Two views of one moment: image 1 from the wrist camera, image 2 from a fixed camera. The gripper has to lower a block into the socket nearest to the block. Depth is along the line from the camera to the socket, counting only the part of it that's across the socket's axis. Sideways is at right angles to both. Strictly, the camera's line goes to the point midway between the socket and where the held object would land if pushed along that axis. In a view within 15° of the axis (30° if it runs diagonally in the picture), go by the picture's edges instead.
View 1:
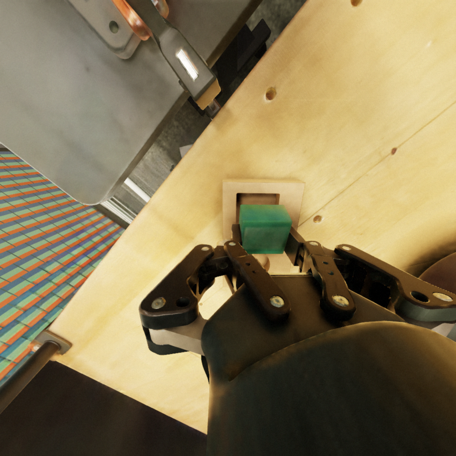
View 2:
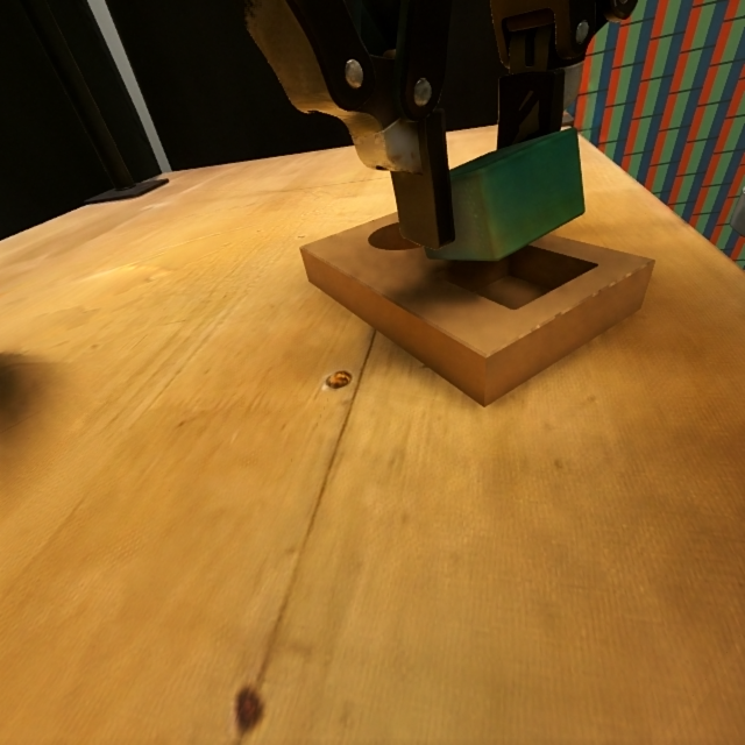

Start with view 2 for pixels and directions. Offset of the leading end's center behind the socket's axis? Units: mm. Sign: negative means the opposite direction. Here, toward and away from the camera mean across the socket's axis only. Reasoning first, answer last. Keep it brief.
View 2: leading end at [500, 238], socket at [512, 270]
View 1: leading end at [259, 220], socket at [256, 212]
Let g be the gap along the axis, d the offset away from view 2's camera, and s the offset to the right in view 2
s ≈ -4.6 mm
In view 2 it looks 10.7 mm out along the axis: 0.9 g + 0.43 d + 0.01 s = 10.7
In view 1 it looks 0.2 mm across the axis (right is positive): -0.93 d - 0.35 s = 0.2
Solving: g = 11.2 mm, d = 1.5 mm
Final answer: 1.5

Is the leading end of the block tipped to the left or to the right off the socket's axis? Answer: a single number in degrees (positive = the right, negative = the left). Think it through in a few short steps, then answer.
Leading end at [500, 238]
20 mm back along its center line: [489, 178]
If it were straight, that would be at [504, 176]
The difference has a component of 15.0 px to the left
At about 3.26 px/mm, that's 15.0 / 3.26 = 4.6 mm
Its back end leans asin(4.6 / 20) = 13° that way, so its leading end points to the right
Final answer: 13

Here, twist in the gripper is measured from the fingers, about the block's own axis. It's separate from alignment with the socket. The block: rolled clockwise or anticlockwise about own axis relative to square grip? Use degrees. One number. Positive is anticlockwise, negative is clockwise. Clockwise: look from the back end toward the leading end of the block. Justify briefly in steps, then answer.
Across its leading end, its midline runs from [457, 261] to [540, 217]
Square in the fingers, that would run from [458, 261] to [540, 217]
So it's rolled about 1° clockwise
Final answer: -1

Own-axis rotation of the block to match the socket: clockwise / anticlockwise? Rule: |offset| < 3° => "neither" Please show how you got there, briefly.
Across its leading end, its midline runs from [457, 261] to [540, 217]
Matched to the socket, that would run from [458, 261] to [539, 217]
So it's rolled about 1° clockwise
Final answer: neither

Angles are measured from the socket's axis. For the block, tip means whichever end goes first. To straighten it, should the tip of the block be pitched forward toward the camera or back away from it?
The tip should be pitched back away from the camera.

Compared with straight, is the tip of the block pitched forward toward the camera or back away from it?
The tip is pitched forward toward the camera.

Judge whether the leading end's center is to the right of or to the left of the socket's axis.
Left

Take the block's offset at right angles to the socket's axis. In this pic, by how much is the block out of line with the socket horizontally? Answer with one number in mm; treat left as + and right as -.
+4.6 mm
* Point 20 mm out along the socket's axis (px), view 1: [259, 219]
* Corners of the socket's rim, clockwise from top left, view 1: [236, 192], [280, 193], [275, 230], [235, 229]
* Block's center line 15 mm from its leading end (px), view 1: [262, 230]
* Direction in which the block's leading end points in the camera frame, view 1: [-0.02, -0.62, 0.79]
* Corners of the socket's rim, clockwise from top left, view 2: [432, 274], [511, 239], [600, 264], [514, 310]
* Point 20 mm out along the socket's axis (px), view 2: [516, 213]
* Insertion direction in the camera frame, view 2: [0.15, 0.77, 0.62]
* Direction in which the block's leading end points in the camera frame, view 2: [0.34, 0.83, 0.45]
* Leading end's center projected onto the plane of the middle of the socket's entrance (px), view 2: [499, 268]
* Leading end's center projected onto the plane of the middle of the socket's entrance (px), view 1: [258, 216]
